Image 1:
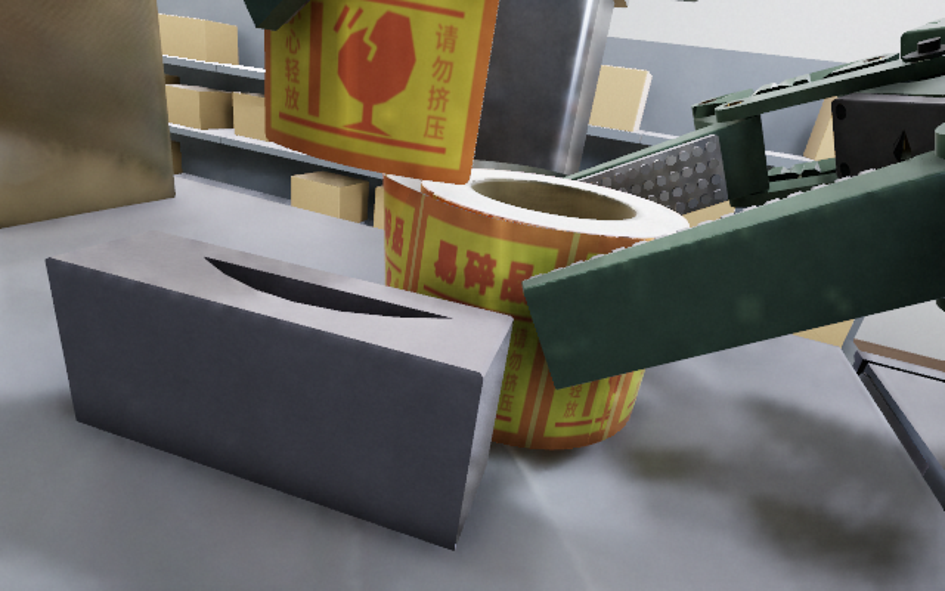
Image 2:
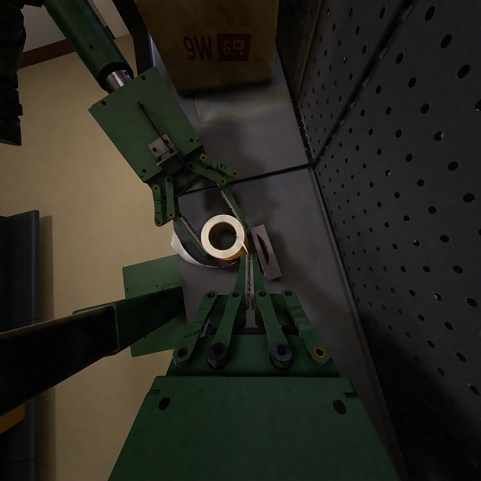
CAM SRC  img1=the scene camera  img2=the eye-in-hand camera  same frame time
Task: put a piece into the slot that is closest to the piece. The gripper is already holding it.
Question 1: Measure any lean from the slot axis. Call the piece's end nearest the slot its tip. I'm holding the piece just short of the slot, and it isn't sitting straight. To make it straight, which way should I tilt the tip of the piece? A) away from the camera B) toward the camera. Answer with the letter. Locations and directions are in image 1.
B
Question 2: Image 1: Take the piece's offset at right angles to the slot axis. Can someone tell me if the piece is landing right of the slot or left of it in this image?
It's landing right of it.
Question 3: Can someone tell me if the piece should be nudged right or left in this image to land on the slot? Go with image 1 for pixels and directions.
It should be nudged left.
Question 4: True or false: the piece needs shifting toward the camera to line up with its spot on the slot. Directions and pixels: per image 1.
True
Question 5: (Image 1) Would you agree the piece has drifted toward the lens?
No
